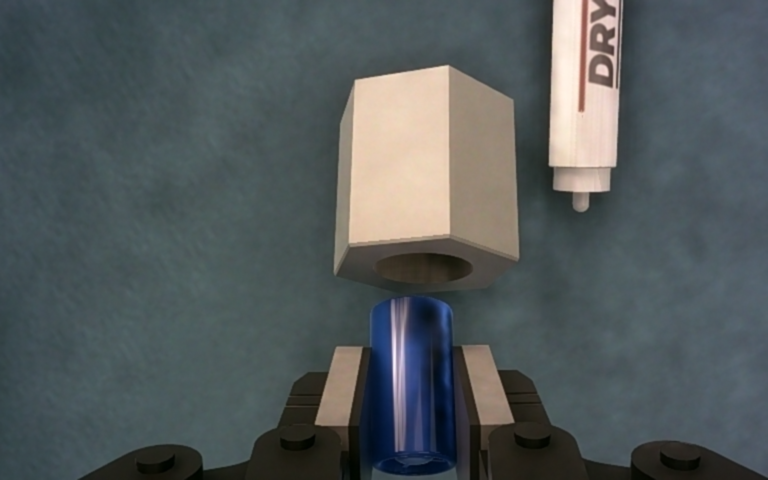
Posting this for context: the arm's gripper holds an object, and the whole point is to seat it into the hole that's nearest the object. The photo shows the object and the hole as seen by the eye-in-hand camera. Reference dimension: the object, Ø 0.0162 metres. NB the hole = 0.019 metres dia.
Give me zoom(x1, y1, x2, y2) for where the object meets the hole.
zoom(250, 130, 600, 480)
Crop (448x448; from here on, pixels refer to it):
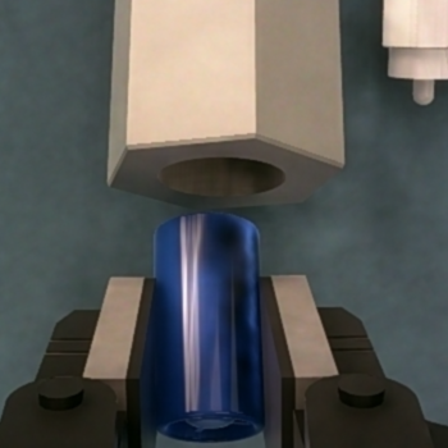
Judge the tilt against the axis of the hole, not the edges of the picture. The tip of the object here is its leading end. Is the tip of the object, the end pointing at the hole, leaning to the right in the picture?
No
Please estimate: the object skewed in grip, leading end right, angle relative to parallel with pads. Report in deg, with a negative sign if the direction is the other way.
0
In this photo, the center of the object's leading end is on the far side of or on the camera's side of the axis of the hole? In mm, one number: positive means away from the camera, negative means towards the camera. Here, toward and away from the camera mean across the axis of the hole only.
9.8
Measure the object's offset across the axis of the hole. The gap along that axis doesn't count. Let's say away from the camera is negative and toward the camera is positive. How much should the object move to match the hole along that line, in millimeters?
+9.8 mm
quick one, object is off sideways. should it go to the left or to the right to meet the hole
to the right
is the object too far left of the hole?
yes
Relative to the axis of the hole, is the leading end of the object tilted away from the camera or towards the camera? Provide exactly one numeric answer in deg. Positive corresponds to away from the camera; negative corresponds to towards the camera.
10
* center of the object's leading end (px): (206, 234)
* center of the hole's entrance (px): (221, 177)
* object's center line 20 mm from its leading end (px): (209, 359)
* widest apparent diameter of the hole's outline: 128 px
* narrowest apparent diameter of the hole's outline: 39 px
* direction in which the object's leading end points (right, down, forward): [0.00, -0.87, 0.50]
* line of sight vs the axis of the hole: 72 degrees
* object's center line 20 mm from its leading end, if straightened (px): (205, 365)
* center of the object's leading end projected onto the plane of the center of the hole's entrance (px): (206, 196)
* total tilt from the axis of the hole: 10 degrees
